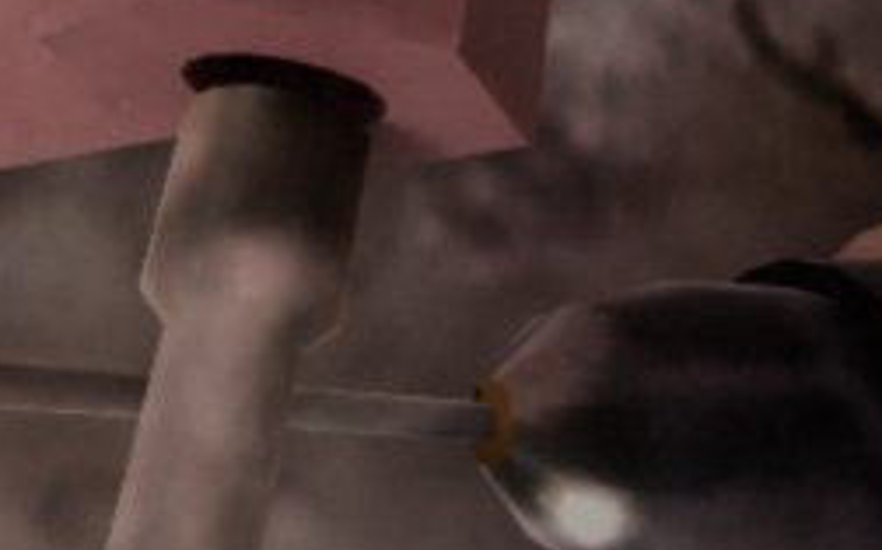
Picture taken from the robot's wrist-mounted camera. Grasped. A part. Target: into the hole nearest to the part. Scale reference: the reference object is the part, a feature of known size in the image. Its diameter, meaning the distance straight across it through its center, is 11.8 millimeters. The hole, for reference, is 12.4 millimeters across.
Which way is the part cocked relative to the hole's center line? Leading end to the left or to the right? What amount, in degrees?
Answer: right, 1 deg

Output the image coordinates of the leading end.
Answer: (278, 131)

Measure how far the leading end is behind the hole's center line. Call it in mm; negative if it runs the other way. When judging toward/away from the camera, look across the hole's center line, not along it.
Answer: 5

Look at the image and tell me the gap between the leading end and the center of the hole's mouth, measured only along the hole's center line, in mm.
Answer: 1 mm

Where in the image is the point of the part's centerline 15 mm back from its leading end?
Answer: (225, 371)

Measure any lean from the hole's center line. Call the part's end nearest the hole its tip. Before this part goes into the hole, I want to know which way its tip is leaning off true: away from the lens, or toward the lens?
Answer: Away from the lens

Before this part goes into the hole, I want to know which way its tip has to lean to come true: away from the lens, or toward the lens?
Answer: Toward the lens

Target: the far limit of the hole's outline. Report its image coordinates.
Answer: (278, 121)

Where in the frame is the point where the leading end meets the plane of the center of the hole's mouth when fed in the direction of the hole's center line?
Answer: (282, 114)
